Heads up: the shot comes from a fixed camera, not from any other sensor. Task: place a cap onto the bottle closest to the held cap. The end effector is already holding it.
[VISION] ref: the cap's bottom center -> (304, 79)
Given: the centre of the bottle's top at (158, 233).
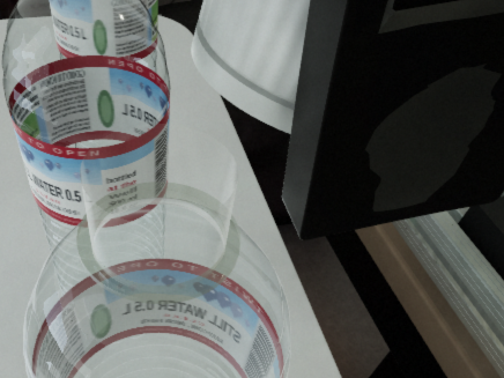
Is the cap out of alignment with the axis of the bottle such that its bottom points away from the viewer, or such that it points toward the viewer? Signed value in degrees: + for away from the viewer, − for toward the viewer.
-4.2
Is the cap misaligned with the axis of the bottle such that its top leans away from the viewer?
yes
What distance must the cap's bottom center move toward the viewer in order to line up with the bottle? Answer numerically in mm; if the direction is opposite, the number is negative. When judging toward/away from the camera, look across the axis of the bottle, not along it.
-2
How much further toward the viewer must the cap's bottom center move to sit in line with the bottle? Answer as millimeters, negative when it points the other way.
-2
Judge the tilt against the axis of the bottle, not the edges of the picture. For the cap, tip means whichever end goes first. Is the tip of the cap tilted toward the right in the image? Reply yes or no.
no
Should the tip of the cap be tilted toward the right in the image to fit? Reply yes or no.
yes
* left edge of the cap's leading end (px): (191, 43)
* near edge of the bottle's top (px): (144, 298)
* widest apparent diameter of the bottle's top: 166 px
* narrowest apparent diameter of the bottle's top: 118 px
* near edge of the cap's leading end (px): (311, 141)
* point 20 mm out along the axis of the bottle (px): (159, 129)
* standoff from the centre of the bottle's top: 29 mm
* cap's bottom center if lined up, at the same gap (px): (160, 59)
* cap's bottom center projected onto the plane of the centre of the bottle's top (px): (257, 252)
